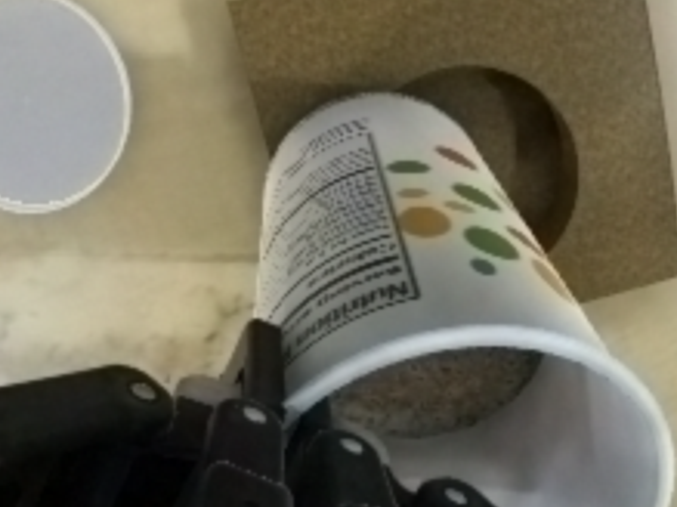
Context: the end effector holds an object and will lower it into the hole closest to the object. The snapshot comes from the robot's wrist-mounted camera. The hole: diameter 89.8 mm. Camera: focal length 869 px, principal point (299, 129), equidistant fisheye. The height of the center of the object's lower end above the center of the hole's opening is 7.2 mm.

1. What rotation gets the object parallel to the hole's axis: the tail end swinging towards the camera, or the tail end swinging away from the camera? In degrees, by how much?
towards, 3 deg
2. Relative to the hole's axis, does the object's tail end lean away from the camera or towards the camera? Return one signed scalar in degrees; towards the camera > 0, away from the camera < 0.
-3
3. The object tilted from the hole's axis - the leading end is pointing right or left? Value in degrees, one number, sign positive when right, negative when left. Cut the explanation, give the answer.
-2
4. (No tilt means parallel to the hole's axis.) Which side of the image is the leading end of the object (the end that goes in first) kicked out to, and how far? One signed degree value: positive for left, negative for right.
2°
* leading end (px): (376, 203)
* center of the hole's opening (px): (466, 183)
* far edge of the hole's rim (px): (492, 287)
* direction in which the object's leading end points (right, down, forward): [-0.01, -0.28, 0.96]
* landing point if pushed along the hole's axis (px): (375, 197)
